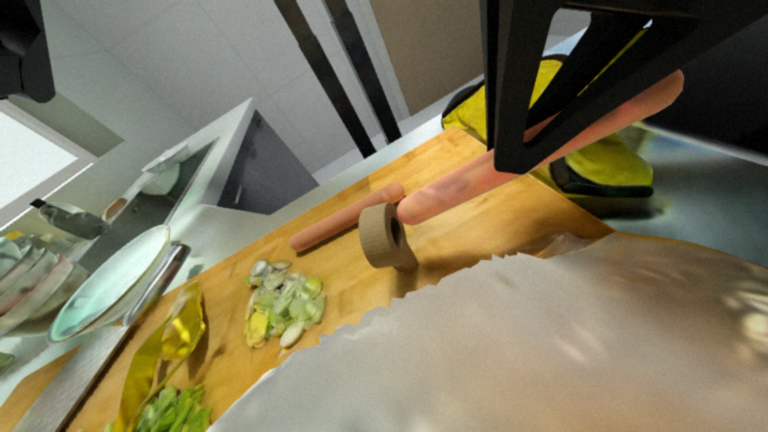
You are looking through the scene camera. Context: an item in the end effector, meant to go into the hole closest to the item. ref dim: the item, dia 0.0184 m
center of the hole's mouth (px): (396, 232)
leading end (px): (399, 217)
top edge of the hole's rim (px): (393, 216)
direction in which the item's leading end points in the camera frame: [-0.77, 0.41, 0.48]
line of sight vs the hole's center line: 73 degrees
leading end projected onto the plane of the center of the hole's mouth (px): (396, 217)
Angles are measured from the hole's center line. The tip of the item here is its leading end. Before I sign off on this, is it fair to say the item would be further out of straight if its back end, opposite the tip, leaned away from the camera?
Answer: No
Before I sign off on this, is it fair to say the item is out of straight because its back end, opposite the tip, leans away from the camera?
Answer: No
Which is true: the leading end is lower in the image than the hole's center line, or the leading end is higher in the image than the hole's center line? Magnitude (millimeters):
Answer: higher, 9.1 mm
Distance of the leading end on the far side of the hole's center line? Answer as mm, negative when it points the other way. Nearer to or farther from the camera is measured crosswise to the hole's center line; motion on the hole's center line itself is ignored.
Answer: 7.5
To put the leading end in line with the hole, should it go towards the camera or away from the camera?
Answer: towards
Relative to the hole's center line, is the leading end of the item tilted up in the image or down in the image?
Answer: down
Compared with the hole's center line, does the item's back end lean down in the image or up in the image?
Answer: up
